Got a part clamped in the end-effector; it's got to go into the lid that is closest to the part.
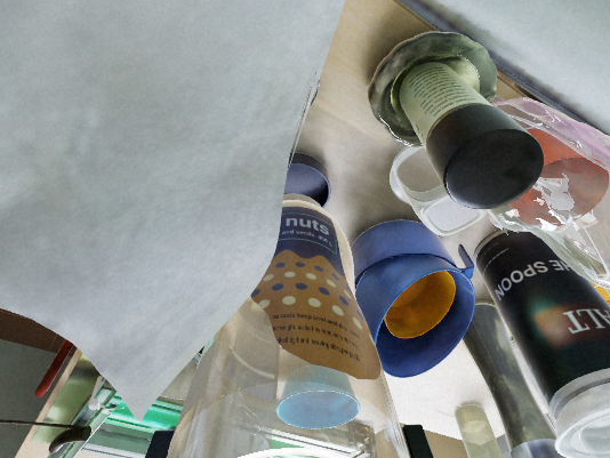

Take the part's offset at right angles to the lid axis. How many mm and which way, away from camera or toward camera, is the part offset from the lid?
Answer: 15.7 mm away from the camera.

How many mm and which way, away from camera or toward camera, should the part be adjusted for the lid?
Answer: 15.7 mm toward the camera.

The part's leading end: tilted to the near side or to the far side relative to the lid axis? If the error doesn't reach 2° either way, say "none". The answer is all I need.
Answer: Far side

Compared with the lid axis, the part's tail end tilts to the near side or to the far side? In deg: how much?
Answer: 20° to the near side

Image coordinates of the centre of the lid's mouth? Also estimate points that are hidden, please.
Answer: (294, 192)

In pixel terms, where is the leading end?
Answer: (292, 227)

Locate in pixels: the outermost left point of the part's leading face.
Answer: (256, 226)

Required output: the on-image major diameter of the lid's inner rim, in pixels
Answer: 69

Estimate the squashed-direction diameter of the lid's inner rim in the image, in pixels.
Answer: 54

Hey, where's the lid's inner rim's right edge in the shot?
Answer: (329, 193)

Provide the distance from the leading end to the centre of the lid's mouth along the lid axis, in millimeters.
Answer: 26.5

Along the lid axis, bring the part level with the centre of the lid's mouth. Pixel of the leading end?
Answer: (293, 205)
